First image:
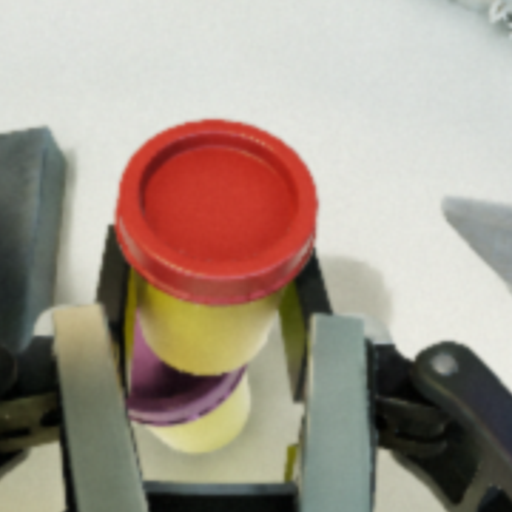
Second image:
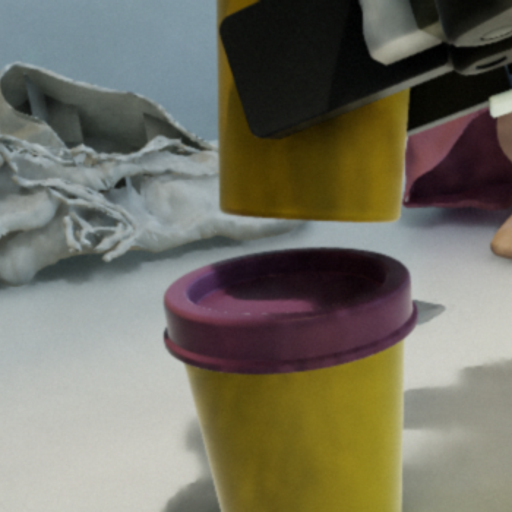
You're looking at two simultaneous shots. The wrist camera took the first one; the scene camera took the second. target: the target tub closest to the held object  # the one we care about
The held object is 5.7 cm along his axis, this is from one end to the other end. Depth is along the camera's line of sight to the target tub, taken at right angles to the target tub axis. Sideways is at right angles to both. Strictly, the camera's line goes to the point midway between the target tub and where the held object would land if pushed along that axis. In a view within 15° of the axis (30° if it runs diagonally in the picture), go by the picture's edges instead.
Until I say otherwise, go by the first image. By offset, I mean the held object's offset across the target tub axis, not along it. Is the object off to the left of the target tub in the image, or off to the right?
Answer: It's off to the right.

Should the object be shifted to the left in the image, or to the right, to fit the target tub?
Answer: It should be shifted to the left.

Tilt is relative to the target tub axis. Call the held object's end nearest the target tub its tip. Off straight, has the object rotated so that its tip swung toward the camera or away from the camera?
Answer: Away from the camera

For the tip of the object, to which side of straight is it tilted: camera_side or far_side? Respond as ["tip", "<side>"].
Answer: ["tip", "far_side"]

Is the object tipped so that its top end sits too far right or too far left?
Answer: right

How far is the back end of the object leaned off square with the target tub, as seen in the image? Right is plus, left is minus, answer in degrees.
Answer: 12°
